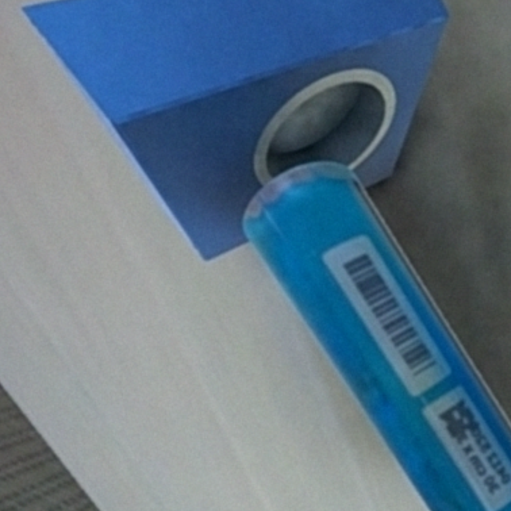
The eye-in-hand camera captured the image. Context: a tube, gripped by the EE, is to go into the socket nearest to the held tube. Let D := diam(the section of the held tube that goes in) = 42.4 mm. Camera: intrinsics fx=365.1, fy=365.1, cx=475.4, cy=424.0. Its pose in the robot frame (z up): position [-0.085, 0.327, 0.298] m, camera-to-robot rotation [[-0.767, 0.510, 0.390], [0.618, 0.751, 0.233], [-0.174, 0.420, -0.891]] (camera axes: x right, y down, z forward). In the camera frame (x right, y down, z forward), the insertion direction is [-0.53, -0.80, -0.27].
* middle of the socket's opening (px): (328,140)
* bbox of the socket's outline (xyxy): [266, 81, 385, 186]
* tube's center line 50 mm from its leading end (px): (384,333)
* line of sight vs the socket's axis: 65.0°
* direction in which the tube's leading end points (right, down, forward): [-0.52, -0.83, -0.19]
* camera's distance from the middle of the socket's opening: 16.2 cm
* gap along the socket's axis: 10.8 mm
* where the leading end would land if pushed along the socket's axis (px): (280,174)

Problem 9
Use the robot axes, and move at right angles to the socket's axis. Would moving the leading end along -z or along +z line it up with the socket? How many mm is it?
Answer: -z, 6.4 mm

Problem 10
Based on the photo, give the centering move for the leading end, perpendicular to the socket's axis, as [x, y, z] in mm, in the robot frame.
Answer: [-18.6, 2.0, -6.4]

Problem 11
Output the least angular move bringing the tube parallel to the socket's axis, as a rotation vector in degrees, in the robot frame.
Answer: [-5, 1, -1]

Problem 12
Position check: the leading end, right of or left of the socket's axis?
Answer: left

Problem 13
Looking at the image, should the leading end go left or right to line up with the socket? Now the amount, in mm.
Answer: right, 19.7 mm

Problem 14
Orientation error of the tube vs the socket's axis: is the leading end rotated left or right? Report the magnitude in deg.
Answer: right, 1.4°

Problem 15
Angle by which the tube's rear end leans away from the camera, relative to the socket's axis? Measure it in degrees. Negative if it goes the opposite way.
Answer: -5.2

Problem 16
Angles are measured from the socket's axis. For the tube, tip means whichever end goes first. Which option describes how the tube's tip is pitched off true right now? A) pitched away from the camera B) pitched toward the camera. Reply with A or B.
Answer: A

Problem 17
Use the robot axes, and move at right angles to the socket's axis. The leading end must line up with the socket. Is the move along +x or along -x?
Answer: -x

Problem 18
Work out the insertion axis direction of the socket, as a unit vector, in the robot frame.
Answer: [-0.11, -0.99, 0.00]
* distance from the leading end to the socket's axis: 19.7 mm
